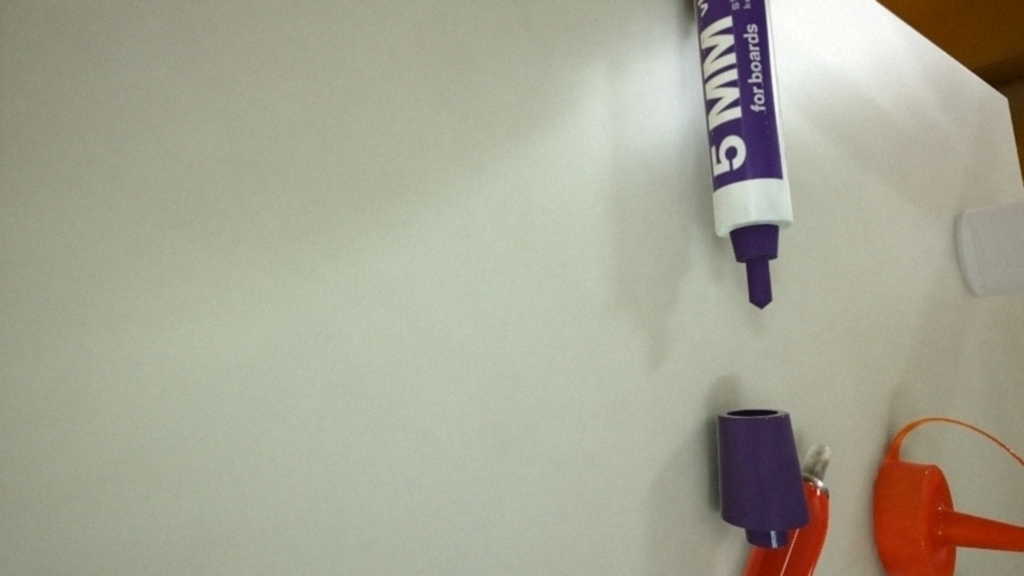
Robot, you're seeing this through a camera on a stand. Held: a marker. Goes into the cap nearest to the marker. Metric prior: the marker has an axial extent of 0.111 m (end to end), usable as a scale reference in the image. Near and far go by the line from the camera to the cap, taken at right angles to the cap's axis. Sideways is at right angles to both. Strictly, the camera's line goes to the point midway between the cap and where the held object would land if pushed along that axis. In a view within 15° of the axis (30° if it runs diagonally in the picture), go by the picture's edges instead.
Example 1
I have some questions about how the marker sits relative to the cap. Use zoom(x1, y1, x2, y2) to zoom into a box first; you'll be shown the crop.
zoom(590, 150, 940, 500)
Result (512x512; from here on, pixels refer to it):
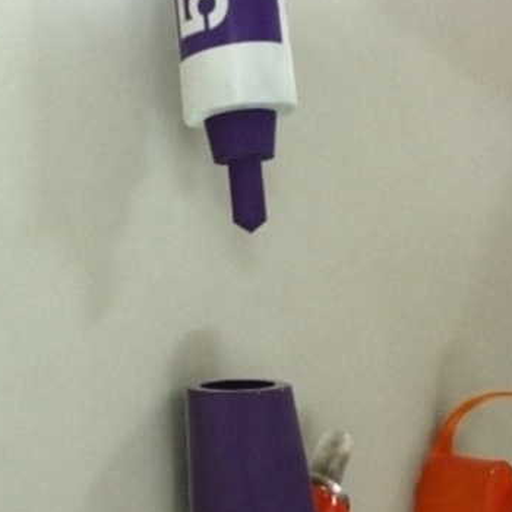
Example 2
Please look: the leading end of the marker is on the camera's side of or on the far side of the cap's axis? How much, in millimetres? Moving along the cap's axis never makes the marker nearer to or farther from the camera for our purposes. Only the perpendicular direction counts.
1 mm to the camera's side
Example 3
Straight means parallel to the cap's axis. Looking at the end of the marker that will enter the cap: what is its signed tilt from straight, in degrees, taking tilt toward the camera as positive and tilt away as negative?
4°
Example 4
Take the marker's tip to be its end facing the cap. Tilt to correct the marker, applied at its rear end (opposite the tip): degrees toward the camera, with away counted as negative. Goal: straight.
4°
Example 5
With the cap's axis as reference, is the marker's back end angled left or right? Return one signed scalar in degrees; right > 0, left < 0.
1
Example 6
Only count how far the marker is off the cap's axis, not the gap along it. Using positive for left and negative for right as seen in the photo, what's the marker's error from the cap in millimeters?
-5 mm
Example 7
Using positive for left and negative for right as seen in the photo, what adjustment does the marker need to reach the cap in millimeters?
+5 mm
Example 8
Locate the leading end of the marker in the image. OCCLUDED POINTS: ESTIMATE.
(251, 233)
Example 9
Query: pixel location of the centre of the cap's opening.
(236, 384)
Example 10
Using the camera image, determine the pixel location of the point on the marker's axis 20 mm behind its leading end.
(239, 111)
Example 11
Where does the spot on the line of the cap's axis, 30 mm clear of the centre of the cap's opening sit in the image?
(214, 197)
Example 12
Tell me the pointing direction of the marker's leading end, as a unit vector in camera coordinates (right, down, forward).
[0.03, 0.99, -0.16]
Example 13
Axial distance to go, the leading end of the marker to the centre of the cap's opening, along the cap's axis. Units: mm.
24 mm
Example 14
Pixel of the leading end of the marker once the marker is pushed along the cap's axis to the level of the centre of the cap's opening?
(270, 385)
